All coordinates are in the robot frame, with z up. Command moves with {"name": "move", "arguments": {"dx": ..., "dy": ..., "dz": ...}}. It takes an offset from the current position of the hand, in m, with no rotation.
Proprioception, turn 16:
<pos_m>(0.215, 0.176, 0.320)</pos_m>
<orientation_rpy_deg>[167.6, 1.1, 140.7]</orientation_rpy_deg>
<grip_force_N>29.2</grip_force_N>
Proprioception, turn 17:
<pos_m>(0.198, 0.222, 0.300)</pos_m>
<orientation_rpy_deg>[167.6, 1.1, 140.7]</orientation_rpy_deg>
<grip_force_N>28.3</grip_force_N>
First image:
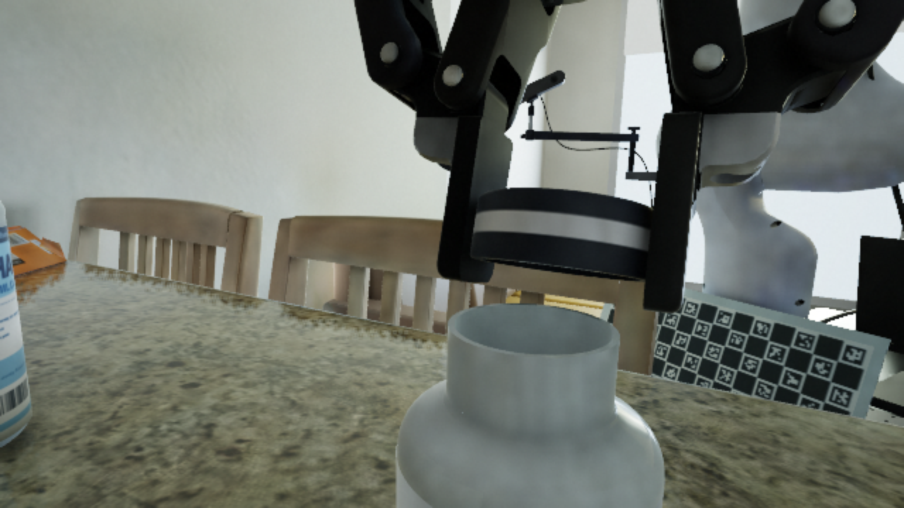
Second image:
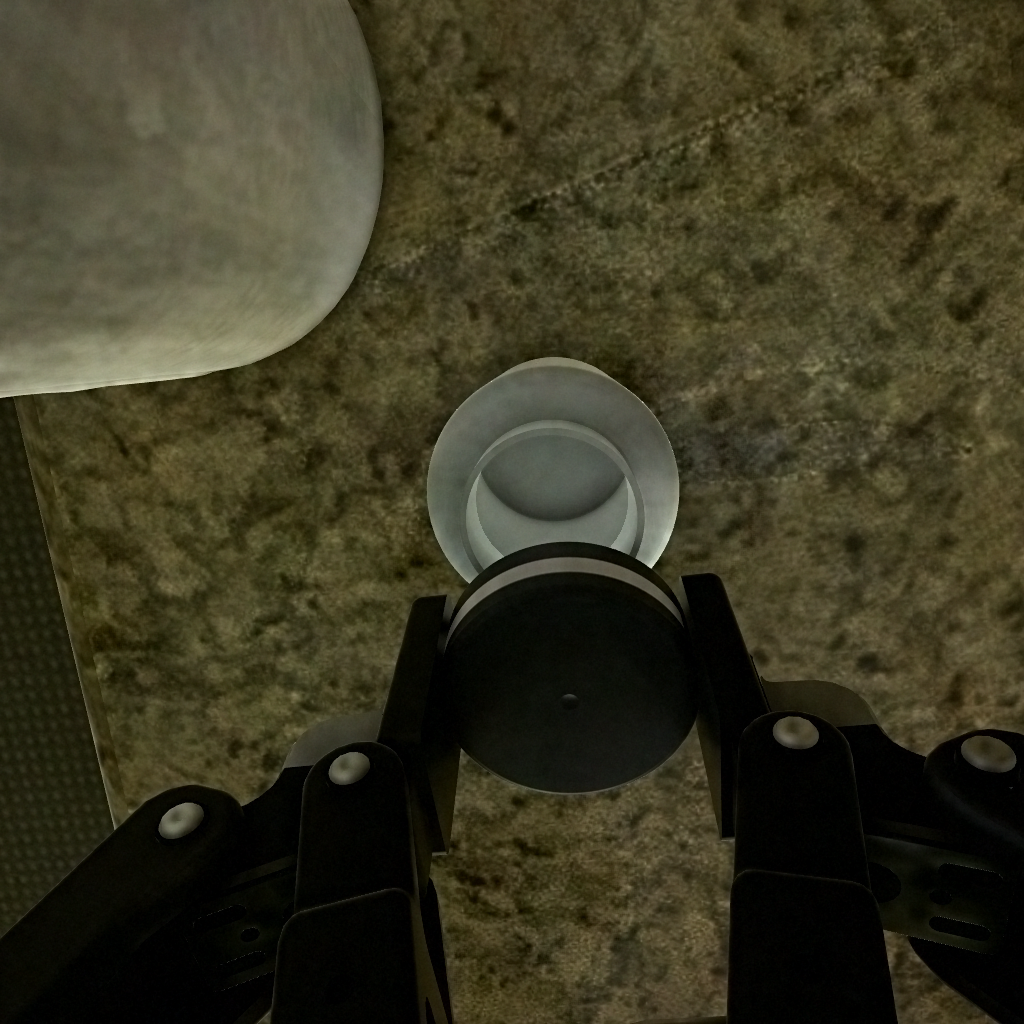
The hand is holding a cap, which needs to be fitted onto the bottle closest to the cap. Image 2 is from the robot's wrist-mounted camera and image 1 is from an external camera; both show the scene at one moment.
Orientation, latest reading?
[167.6, 1.1, 140.7]
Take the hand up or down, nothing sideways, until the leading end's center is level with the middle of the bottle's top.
{"name": "move", "arguments": {"dx": 0.000, "dy": 0.000, "dz": -0.007}}
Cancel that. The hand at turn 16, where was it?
(0.215, 0.176, 0.320)
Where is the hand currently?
(0.198, 0.222, 0.300)
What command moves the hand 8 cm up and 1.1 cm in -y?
{"name": "move", "arguments": {"dx": 0.000, "dy": -0.011, "dz": 0.080}}
